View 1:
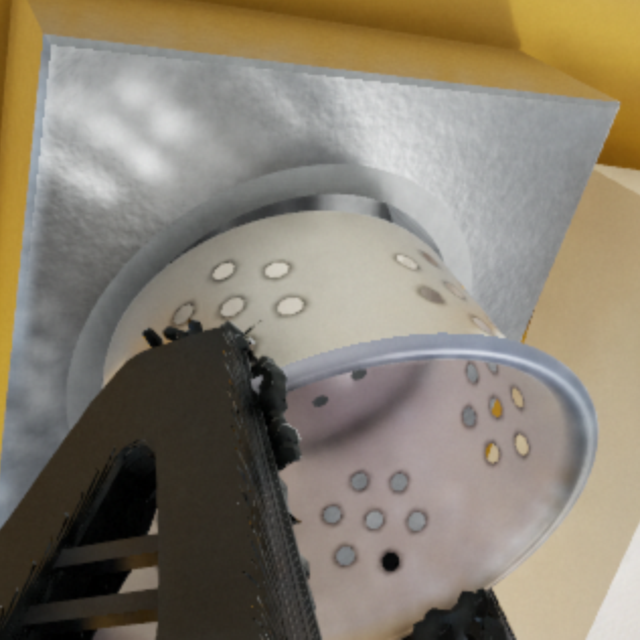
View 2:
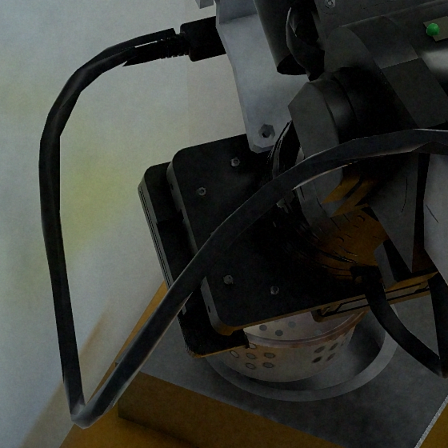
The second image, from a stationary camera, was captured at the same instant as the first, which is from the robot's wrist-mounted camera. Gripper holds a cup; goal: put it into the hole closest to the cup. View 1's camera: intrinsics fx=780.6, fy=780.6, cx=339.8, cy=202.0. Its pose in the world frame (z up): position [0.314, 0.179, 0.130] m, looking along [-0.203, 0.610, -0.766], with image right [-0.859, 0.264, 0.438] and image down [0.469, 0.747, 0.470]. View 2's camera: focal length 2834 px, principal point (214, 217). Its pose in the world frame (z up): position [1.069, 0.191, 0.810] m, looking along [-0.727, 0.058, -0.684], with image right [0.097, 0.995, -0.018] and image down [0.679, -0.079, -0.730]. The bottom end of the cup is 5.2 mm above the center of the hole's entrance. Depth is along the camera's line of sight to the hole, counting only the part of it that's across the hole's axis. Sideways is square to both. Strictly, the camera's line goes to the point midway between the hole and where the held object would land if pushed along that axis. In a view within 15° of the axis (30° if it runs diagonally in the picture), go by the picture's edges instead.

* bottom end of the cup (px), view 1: (286, 346)
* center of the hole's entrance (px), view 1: (291, 358)
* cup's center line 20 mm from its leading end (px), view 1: (319, 442)
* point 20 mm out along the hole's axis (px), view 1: (339, 435)
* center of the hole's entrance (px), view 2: (298, 327)
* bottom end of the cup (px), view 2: (275, 319)
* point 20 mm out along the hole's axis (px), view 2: (298, 290)
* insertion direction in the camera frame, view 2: [0.02, 0.73, 0.68]
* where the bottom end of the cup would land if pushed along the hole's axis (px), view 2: (276, 329)
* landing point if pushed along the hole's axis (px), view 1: (275, 328)

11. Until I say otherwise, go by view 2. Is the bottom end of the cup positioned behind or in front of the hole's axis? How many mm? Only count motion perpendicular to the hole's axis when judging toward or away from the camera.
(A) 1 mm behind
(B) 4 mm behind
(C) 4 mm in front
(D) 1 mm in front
D

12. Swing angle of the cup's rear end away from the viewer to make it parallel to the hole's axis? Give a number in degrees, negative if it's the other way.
10

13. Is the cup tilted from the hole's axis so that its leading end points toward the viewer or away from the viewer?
away

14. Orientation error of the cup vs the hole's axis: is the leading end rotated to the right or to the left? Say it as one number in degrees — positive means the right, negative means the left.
-4

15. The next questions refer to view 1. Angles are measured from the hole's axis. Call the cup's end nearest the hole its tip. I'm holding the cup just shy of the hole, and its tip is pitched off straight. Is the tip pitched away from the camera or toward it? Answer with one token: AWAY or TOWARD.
TOWARD

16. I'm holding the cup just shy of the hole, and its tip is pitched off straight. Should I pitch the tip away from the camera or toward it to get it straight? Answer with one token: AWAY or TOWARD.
AWAY
